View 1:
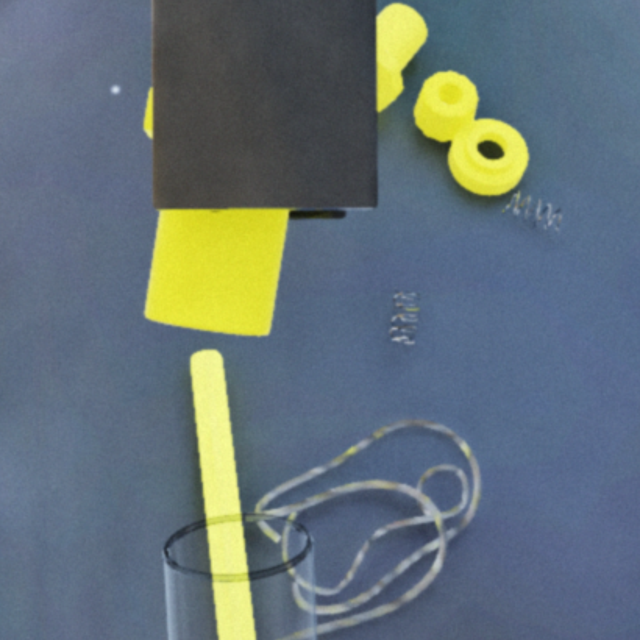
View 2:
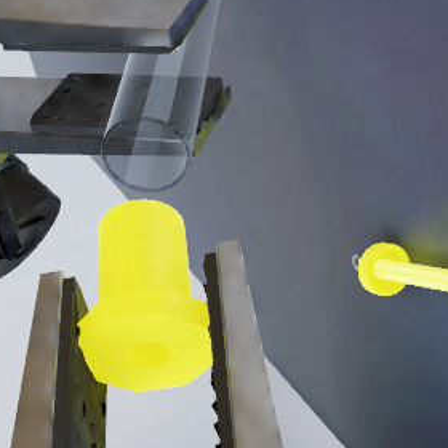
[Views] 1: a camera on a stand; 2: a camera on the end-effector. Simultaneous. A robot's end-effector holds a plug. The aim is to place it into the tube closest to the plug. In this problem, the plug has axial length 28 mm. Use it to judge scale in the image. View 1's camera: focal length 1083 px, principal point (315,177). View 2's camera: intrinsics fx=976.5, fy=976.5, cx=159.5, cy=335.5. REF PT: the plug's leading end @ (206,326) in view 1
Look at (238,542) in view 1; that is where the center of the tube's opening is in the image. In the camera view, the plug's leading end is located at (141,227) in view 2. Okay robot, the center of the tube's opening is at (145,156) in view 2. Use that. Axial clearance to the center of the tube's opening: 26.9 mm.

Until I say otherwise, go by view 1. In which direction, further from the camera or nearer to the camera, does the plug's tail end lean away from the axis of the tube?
Further
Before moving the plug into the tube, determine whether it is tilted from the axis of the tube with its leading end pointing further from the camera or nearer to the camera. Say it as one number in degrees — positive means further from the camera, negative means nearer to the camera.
-8.7
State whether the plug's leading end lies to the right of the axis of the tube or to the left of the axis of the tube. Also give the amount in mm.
2.5 mm left
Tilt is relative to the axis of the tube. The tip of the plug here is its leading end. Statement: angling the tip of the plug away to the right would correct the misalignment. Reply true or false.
true
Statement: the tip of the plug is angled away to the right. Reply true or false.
false
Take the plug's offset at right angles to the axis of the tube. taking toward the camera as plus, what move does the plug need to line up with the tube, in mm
+3.8 mm
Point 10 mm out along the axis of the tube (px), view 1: (234,465)
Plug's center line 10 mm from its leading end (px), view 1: (219,248)
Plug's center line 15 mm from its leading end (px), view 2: (145,292)
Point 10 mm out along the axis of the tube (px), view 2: (138,185)
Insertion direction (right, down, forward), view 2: [0.13, -0.71, 0.69]
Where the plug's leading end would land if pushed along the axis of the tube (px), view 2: (160,144)
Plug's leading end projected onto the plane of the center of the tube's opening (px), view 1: (217,532)
